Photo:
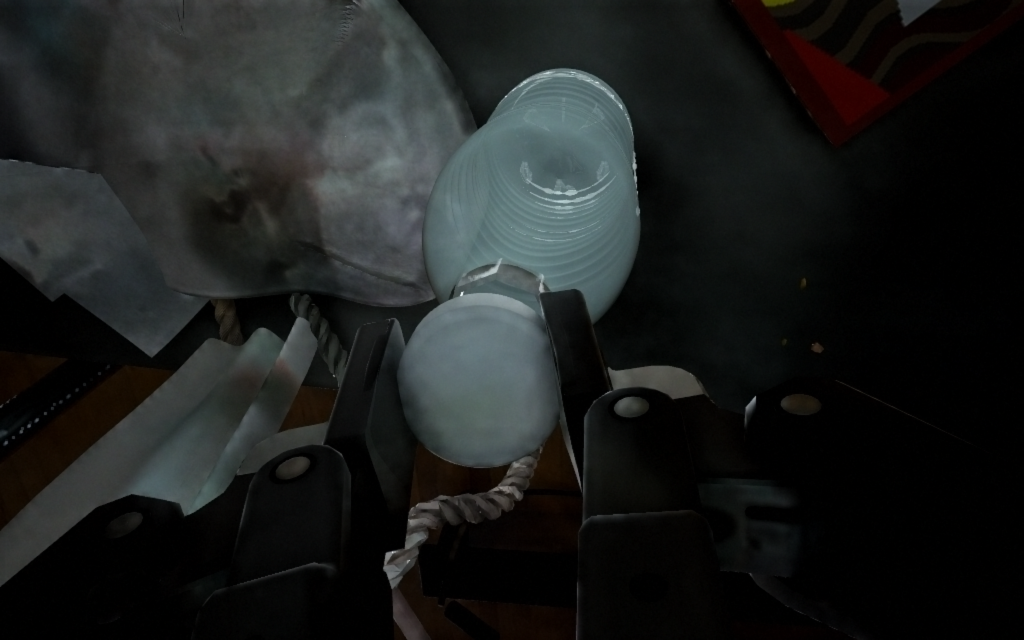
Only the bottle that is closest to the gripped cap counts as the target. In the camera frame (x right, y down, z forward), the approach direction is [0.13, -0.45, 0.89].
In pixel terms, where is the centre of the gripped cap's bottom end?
(483, 369)

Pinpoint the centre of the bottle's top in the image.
(499, 326)

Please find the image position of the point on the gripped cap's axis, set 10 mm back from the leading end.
(481, 387)

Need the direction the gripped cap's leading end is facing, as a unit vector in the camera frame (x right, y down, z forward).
[0.00, -0.24, 0.97]

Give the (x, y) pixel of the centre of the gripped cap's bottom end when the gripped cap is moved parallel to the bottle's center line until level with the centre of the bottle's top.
(500, 319)

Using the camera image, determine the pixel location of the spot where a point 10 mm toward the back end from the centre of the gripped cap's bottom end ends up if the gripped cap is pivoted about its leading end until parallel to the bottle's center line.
(474, 399)

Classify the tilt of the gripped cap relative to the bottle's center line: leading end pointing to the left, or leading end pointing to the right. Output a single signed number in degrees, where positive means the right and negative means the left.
-3

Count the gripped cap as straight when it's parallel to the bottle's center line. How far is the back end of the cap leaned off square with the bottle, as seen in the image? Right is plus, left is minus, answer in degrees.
3°

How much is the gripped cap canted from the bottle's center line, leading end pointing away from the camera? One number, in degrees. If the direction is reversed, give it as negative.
+14

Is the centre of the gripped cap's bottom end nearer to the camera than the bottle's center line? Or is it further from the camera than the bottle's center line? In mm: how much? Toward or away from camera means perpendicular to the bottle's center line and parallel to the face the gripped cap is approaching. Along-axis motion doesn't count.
Nearer, 1.6 mm
